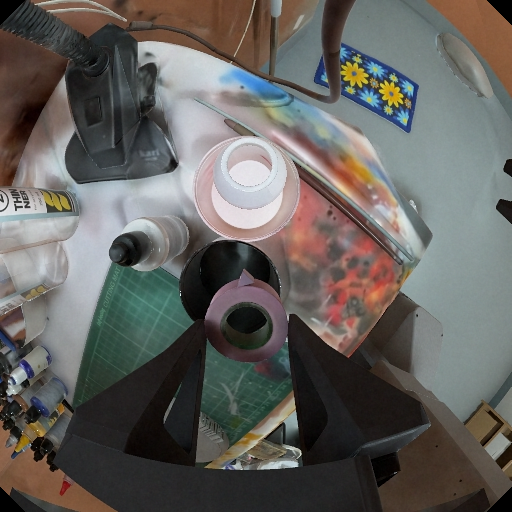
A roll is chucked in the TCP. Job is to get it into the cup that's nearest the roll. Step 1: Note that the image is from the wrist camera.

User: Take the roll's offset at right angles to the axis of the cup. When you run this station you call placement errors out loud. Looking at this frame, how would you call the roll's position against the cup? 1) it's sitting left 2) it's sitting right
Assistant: 2
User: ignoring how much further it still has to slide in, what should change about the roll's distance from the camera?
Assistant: make it closer
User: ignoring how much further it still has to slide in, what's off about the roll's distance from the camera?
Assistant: it's too far
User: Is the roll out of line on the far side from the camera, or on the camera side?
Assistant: On the far side from the camera, 6.0 mm.
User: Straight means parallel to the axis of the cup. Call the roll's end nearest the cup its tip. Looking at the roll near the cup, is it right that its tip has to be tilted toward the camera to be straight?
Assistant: Yes
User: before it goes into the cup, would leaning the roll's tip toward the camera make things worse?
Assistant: no
